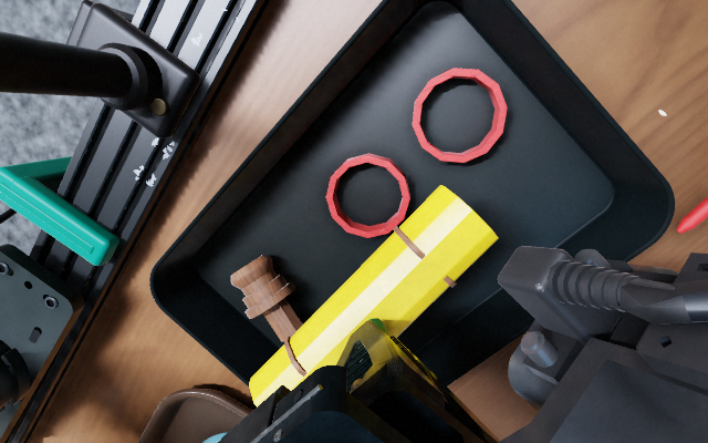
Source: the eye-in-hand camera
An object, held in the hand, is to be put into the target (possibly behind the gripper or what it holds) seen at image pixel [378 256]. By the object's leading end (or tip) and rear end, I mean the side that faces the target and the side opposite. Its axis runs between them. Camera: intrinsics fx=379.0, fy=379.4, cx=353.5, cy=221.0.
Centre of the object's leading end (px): (369, 309)
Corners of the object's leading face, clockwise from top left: (438, 182), (494, 238), (308, 420), (247, 376)
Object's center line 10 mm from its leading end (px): (371, 317)
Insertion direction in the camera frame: [0.13, -0.29, 0.95]
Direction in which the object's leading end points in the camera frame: [-0.09, -0.24, 0.97]
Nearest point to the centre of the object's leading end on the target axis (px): (375, 269)
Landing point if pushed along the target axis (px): (372, 292)
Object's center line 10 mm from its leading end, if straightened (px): (367, 318)

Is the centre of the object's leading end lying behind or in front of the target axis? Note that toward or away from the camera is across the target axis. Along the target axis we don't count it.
Behind

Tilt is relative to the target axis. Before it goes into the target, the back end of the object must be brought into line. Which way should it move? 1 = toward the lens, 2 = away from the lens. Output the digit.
2

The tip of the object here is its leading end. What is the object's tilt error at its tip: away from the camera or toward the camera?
The tip is off by 5° away from the camera.
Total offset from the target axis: 24.1 mm
